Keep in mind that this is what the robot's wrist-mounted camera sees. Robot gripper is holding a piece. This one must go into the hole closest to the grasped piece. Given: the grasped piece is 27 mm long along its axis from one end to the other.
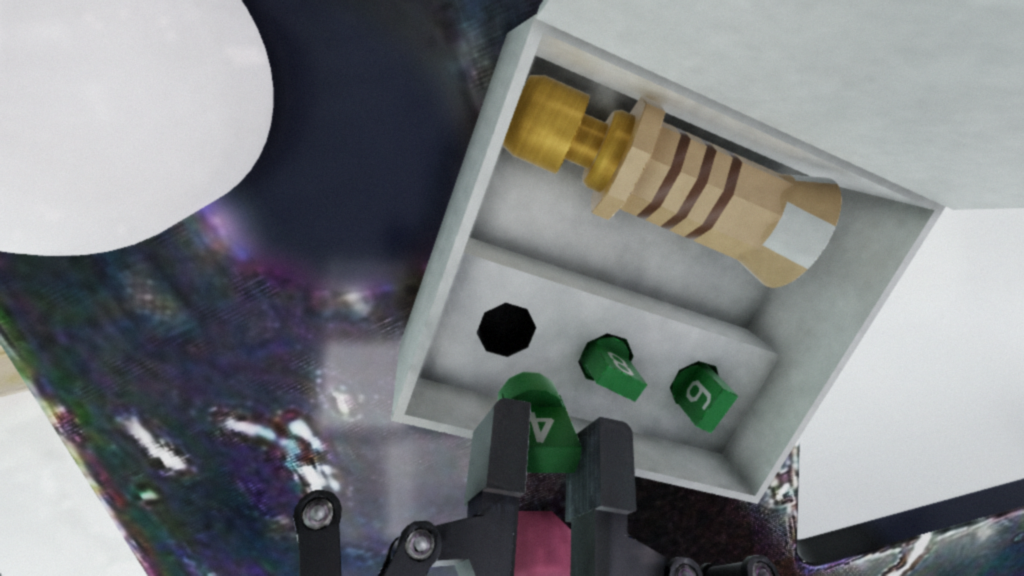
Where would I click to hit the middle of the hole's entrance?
(506, 330)
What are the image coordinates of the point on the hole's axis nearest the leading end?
(523, 382)
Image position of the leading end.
(526, 395)
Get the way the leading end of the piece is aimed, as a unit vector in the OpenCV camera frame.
[-0.13, -0.33, 0.93]
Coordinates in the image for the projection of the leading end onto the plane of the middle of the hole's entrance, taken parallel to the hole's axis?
(509, 341)
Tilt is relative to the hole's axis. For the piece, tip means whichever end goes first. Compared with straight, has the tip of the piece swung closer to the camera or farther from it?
farther
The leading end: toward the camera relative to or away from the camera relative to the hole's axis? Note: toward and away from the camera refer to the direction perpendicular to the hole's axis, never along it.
away
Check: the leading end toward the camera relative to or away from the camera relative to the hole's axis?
away
